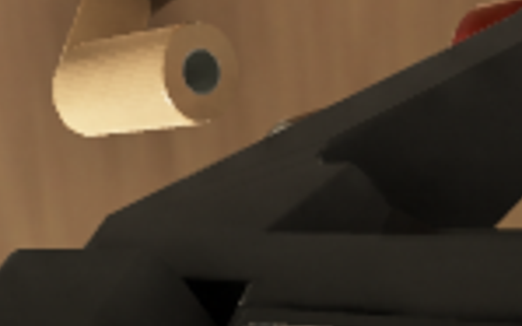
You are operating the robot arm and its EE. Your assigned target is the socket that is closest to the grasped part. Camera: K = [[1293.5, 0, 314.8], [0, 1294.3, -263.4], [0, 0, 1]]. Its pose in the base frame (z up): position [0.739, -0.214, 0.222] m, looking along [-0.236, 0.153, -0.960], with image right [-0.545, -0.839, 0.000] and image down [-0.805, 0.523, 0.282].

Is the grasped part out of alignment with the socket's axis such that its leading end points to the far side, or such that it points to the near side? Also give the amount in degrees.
Can't tell exactly from this view: probably between 20.0° to the near side and 13.0° to the far side. A closer look or another angle would help.

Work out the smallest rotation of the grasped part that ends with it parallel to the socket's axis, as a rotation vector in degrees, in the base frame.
[-9, 0, 0]

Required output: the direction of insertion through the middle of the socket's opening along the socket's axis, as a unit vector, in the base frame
[0.00, 0.82, -0.57]

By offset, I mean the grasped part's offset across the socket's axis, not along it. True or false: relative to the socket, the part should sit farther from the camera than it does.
False

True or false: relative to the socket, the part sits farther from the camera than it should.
True

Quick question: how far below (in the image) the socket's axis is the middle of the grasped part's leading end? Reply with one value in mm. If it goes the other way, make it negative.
+9.6

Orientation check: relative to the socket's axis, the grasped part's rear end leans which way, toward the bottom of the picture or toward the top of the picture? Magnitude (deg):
Unclear from this view: probably between 34.0° up and 1.0° up. I'd look again from closer, or from another side.

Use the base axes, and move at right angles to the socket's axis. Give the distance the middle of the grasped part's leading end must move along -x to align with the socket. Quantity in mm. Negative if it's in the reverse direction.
-13.1

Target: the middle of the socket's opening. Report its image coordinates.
(201, 71)

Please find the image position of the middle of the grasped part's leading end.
(266, 142)

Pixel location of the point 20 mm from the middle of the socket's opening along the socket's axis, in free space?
(310, 54)

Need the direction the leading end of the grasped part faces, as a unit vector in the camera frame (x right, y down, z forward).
[-0.76, 0.34, 0.56]

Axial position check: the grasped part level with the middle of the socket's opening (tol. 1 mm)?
yes

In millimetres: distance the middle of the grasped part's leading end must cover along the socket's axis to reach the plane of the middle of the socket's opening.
0.8 mm

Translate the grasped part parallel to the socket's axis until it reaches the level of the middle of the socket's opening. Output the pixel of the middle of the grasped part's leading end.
(262, 143)
